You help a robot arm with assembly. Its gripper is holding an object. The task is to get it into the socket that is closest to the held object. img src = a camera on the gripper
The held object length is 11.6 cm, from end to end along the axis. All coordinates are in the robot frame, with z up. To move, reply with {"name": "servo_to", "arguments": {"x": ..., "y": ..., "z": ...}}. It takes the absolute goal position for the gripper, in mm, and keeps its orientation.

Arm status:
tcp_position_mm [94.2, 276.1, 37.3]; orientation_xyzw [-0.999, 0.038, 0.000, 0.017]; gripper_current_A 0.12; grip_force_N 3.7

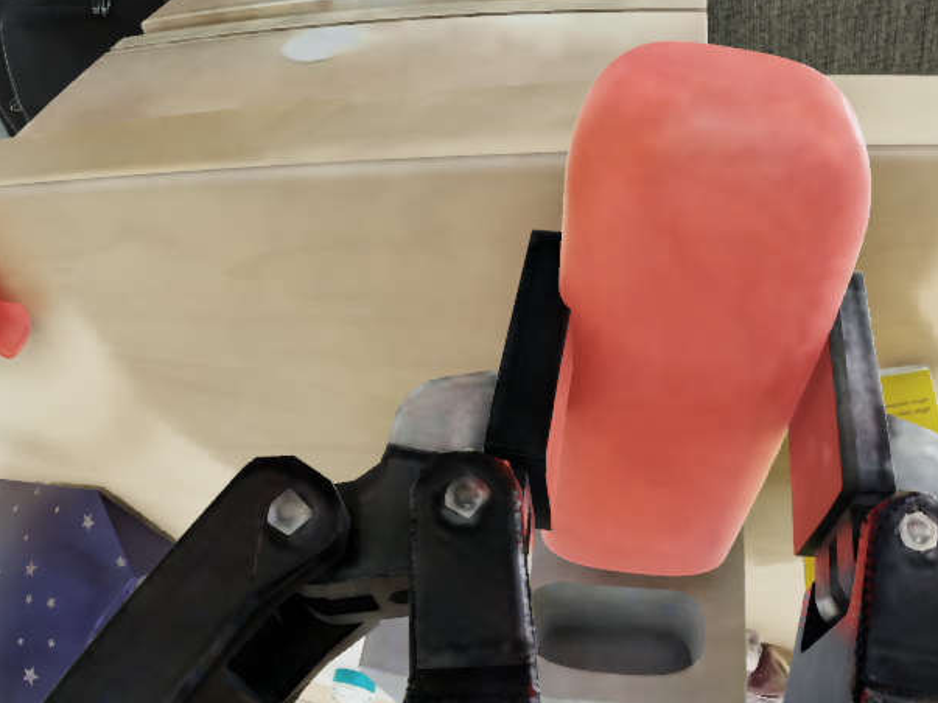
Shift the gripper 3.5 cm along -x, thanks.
{"name": "servo_to", "arguments": {"x": 59.2, "y": 276.1, "z": 37.3}}
